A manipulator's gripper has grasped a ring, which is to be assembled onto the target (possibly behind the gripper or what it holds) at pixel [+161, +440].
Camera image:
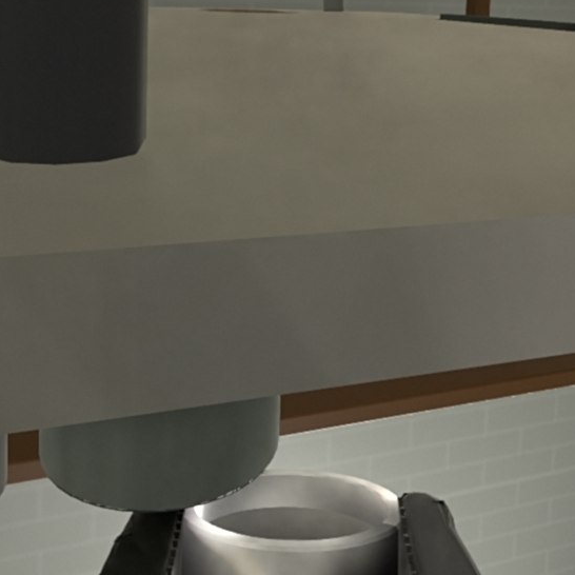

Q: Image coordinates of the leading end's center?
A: [291, 502]

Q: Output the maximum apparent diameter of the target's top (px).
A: 240 px

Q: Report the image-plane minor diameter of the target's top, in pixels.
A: 129 px

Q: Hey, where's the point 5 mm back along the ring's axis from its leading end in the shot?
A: [290, 550]

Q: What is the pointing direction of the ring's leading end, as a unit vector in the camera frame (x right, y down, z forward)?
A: [0.03, -0.98, 0.18]

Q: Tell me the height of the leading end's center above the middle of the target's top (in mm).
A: 7.9 mm

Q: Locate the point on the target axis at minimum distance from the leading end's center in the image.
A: [160, 507]

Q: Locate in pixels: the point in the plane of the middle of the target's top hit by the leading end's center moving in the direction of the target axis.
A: [293, 436]

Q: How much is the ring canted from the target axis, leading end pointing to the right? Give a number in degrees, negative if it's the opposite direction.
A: 1.0

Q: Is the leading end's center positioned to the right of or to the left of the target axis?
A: right

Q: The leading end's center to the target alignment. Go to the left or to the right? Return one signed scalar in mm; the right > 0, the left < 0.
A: -14.7

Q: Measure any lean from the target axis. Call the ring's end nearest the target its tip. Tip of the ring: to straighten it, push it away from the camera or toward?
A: Toward

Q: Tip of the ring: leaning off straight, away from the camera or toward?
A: Away

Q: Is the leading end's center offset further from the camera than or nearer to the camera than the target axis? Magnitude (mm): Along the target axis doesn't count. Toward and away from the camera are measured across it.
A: further, 0.3 mm
